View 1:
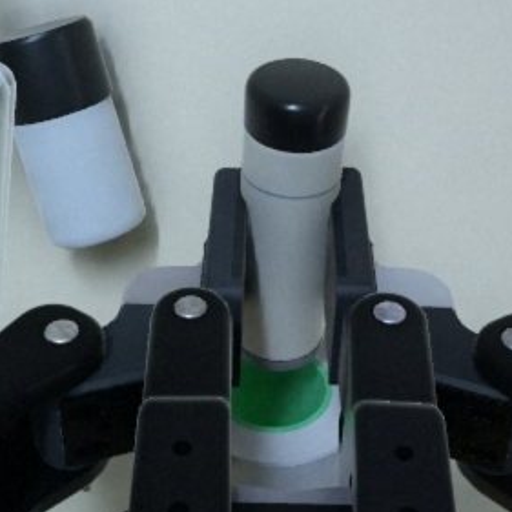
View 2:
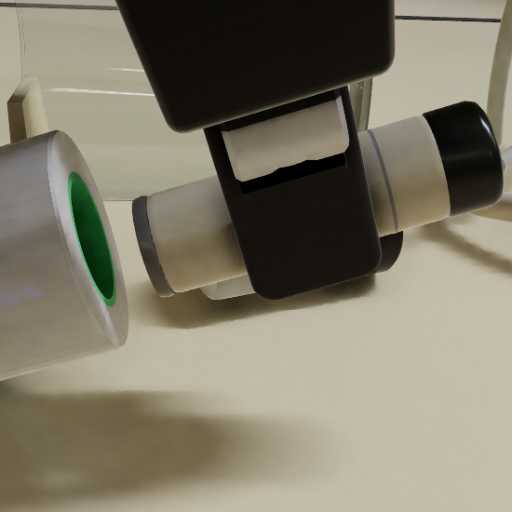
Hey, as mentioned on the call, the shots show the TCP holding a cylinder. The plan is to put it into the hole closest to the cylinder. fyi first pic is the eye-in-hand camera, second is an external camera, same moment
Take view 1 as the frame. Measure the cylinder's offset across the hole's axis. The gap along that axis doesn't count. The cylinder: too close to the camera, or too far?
Too far
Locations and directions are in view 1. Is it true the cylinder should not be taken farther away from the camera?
Yes
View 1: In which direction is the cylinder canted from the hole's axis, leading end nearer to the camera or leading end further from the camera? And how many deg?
1° further
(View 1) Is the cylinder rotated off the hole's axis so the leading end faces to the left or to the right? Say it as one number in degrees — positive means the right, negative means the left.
0
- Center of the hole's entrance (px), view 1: [272, 386]
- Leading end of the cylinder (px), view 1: [277, 339]
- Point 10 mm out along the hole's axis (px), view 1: [275, 349]
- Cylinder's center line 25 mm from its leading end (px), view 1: [285, 242]
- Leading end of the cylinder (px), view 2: [147, 248]
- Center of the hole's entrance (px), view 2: [93, 239]
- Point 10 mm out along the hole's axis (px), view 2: [147, 224]
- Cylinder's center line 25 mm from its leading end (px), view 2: [285, 209]
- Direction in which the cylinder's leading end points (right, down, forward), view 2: [-0.96, 0.26, 0.13]
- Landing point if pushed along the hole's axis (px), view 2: [101, 261]
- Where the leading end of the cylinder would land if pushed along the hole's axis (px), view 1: [275, 370]
